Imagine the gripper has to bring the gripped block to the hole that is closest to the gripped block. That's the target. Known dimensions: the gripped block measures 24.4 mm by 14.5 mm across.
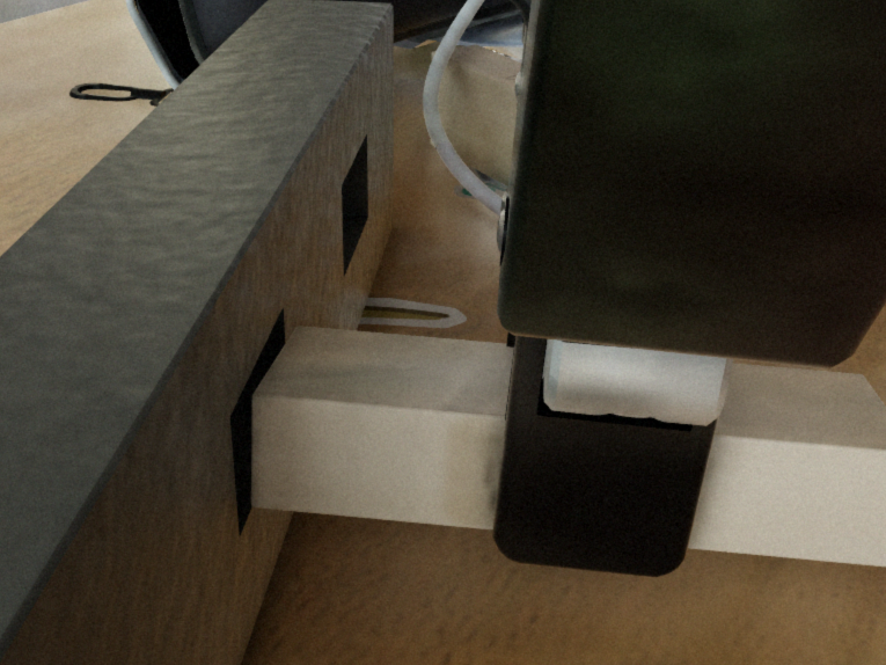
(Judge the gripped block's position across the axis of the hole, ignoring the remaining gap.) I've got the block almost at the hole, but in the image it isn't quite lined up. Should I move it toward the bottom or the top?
bottom
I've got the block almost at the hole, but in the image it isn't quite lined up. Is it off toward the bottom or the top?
top
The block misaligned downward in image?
No
